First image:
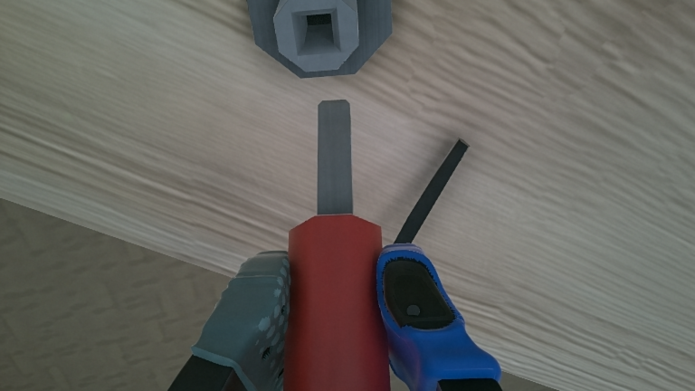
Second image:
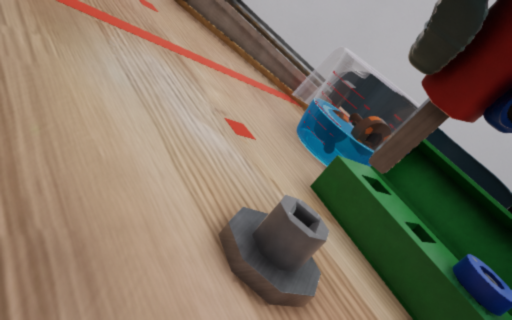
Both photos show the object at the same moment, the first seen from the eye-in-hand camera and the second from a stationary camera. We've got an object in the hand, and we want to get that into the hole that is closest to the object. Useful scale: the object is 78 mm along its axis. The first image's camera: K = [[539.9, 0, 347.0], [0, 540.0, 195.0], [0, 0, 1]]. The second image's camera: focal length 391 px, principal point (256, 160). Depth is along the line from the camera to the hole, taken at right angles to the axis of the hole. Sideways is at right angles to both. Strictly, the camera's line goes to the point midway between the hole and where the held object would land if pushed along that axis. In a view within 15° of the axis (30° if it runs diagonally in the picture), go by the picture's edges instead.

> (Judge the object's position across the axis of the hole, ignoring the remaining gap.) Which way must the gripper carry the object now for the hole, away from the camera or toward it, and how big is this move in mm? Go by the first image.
Toward the camera, 4 mm.

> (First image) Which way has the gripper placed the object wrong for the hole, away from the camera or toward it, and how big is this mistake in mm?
Away from the camera, 4 mm.

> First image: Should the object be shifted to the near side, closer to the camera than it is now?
Yes

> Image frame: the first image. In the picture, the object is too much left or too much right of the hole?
Too much right

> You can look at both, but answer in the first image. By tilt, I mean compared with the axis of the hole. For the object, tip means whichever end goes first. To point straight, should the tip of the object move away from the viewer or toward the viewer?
away

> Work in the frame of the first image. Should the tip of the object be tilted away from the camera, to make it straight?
Yes

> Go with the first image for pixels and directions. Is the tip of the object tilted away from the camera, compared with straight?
No

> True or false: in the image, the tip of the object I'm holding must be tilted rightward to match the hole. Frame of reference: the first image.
True

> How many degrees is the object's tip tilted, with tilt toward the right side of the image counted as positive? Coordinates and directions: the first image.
-4°
